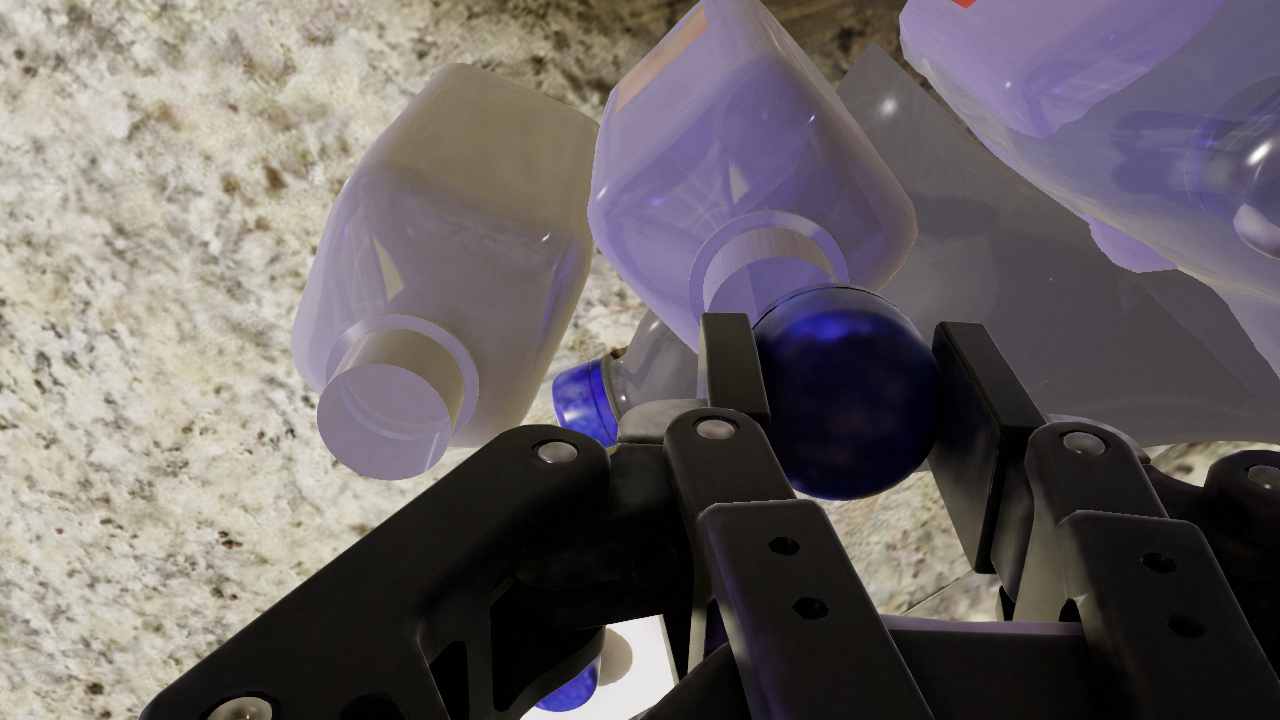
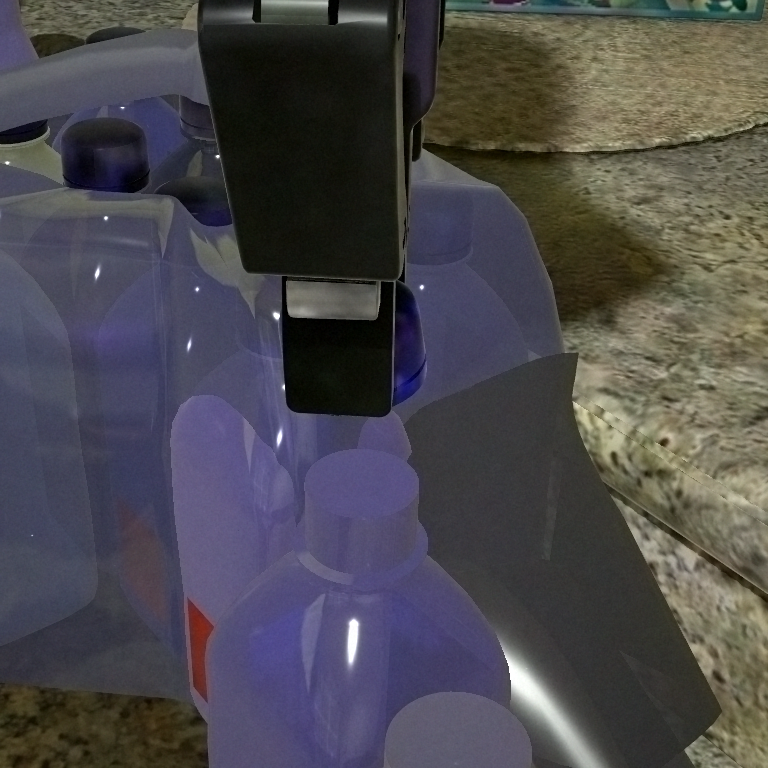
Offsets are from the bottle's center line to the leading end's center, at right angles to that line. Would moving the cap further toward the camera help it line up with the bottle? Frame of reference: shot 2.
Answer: Yes

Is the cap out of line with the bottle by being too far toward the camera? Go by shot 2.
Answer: No

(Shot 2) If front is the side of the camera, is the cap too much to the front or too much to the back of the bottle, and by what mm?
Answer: Too much to the back, 5.6 mm.

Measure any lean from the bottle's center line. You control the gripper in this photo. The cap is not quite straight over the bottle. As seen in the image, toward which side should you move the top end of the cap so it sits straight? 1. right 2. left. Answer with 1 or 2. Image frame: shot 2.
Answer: 1

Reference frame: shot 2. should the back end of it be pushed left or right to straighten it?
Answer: right

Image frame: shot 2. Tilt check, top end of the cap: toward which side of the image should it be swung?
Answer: Right

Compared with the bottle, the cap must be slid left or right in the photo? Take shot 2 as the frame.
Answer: Right

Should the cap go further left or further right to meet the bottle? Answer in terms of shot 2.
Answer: right

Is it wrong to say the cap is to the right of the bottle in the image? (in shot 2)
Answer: Yes
